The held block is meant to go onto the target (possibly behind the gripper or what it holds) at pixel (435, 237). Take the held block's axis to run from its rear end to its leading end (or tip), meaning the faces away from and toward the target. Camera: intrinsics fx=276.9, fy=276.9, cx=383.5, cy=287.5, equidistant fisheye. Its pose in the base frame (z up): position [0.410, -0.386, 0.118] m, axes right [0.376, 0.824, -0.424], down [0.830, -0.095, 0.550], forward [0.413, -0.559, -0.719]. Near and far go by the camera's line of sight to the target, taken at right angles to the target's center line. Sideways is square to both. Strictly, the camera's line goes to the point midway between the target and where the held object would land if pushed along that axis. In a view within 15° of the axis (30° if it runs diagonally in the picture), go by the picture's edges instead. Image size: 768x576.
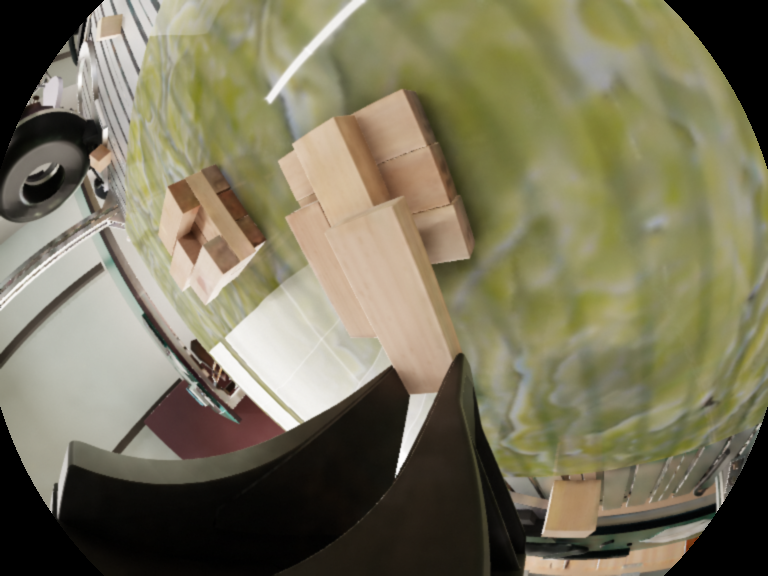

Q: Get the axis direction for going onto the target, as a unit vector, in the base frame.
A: [0.00, 0.00, -1.00]
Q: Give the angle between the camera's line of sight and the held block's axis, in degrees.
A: 35°
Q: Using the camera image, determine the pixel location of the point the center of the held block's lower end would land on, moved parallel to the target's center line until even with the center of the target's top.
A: (431, 267)
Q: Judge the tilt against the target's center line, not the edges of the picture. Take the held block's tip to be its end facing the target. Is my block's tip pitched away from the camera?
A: Yes.
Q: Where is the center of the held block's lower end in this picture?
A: (411, 299)
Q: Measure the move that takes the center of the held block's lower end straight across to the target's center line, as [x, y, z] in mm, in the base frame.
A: [-13.3, 6.4, 0.0]
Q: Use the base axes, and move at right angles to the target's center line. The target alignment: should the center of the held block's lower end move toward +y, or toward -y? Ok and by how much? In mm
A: +y, 6 mm
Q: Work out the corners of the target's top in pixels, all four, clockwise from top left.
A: (398, 217), (454, 203), (471, 259), (418, 267)
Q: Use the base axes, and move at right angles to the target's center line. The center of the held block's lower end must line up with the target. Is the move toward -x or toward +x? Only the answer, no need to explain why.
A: -x
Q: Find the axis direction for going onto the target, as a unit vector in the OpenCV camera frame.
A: [0.42, -0.55, 0.72]
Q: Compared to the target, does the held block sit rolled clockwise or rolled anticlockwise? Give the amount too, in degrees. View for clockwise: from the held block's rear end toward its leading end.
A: anticlockwise, 2°
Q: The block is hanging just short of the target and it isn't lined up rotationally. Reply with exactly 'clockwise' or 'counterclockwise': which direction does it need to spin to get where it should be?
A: clockwise
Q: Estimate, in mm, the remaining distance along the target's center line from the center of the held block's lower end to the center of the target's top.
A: 25 mm
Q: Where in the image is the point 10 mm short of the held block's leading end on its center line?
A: (405, 314)
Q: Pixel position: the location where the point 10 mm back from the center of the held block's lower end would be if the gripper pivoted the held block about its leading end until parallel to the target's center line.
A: (401, 315)
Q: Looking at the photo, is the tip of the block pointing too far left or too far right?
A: It's pointing too far left.
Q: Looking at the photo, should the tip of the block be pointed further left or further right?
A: It should be pointed further right.
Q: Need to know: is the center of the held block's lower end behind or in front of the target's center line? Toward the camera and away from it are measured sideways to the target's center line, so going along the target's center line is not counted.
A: behind
